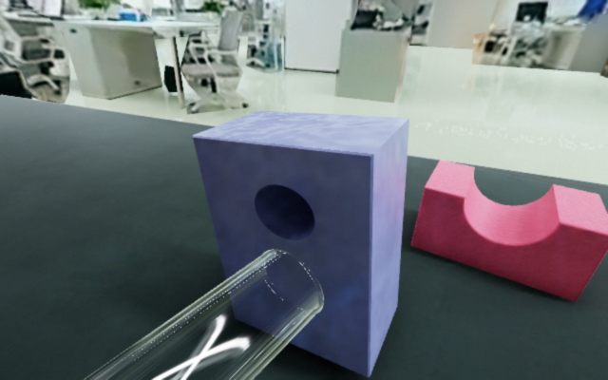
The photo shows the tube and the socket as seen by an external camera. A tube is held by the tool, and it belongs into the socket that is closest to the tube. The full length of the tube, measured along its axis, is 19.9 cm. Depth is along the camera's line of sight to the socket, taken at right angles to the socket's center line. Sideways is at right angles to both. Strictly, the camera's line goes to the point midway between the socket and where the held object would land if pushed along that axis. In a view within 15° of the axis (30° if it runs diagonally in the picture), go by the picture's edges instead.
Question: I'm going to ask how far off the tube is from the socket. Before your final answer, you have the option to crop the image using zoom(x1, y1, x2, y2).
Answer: zoom(180, 100, 460, 380)
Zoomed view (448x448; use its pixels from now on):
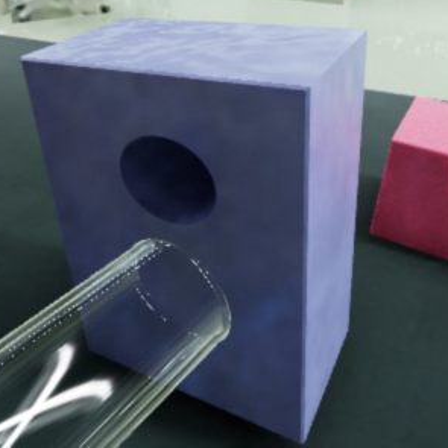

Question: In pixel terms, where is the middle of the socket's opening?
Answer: (165, 181)

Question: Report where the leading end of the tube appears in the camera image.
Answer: (180, 288)

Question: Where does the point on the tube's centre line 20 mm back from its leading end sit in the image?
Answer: (79, 373)

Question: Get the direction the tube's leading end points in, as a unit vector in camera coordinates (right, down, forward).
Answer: [0.63, -0.37, 0.68]

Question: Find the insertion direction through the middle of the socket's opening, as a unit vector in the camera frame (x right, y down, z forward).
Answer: [0.49, -0.41, 0.77]

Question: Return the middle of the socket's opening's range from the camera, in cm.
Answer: 9.7 cm

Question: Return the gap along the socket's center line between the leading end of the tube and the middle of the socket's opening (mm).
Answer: 17.0 mm

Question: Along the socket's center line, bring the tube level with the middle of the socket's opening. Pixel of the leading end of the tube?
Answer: (228, 229)

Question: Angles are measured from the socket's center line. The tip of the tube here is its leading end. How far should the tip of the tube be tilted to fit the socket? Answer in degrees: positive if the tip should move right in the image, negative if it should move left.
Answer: -8.1°

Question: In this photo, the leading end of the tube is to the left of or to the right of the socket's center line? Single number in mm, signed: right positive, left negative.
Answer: 14.6

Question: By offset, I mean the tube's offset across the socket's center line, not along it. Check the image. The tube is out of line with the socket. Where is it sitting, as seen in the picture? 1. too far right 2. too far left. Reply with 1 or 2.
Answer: 1
